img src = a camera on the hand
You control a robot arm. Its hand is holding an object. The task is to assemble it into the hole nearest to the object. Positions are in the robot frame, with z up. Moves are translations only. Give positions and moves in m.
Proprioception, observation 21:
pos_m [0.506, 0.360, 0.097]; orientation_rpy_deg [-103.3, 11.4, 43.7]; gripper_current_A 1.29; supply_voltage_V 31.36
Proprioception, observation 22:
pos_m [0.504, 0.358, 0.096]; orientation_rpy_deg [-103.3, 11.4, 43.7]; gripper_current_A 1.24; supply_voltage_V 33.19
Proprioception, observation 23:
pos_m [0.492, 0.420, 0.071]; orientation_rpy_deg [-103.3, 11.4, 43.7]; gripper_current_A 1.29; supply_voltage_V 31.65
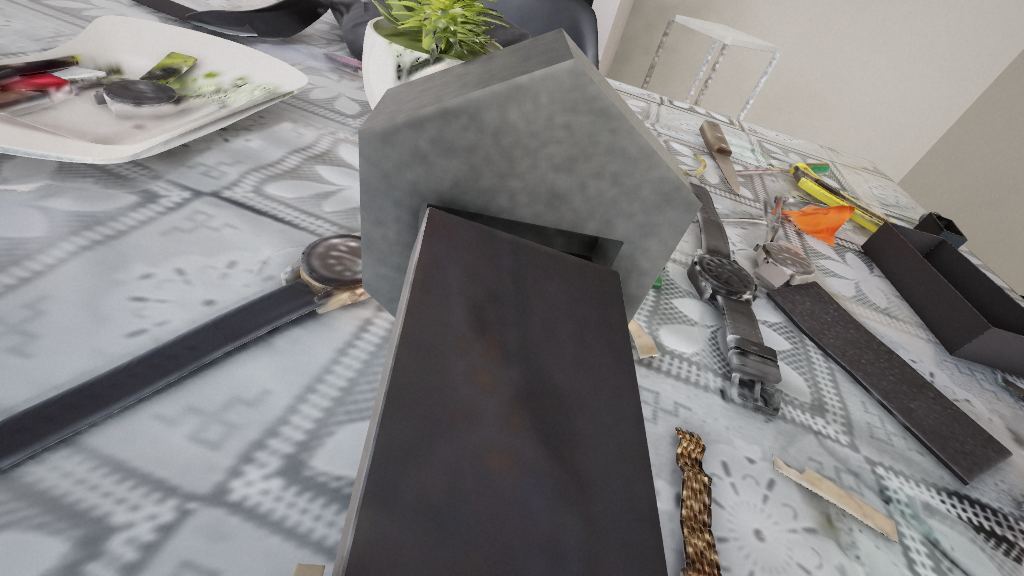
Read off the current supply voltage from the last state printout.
31.65 V

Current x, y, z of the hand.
[0.492, 0.420, 0.071]
